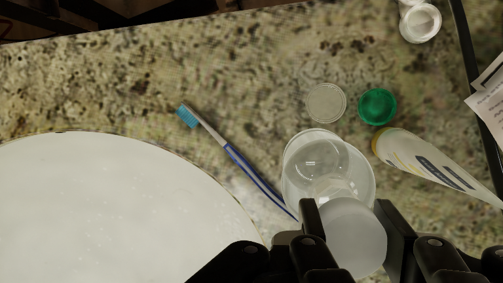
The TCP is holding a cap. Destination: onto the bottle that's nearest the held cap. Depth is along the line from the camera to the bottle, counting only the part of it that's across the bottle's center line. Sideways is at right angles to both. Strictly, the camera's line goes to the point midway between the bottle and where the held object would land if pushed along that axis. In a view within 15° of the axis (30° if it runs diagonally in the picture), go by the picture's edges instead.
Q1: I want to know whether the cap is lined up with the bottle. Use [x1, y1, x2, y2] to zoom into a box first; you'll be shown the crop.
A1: [280, 153, 410, 283]
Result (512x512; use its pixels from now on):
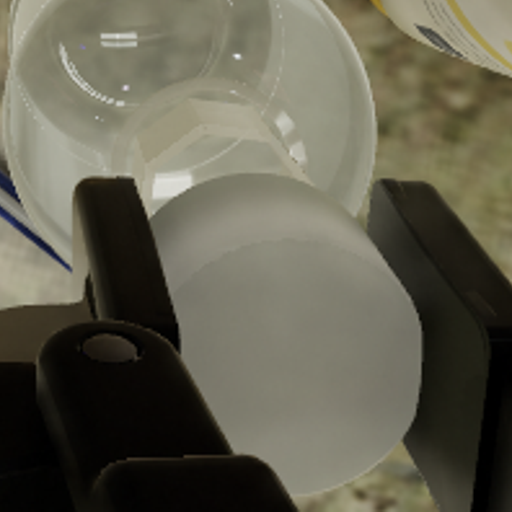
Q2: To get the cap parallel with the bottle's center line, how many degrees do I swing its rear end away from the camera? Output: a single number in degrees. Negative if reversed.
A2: -6
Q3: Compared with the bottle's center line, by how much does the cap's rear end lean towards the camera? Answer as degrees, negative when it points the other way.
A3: -6
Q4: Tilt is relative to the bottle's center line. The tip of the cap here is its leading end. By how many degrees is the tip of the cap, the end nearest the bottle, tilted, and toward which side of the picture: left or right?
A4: 2° to the left
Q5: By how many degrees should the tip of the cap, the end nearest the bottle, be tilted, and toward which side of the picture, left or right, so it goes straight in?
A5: 2° to the right
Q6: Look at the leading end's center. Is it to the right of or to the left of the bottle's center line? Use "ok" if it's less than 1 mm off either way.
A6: Left
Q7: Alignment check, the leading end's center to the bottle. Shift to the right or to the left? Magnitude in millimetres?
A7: Right, 1.4 mm
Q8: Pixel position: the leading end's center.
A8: x=249, y=295
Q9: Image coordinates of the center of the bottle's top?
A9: x=225, y=209
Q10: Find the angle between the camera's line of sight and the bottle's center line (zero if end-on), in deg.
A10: 17°
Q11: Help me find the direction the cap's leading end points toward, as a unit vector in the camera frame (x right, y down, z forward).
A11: [0.04, -0.18, 0.98]
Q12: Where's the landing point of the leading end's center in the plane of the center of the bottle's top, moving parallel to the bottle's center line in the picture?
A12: x=216, y=218
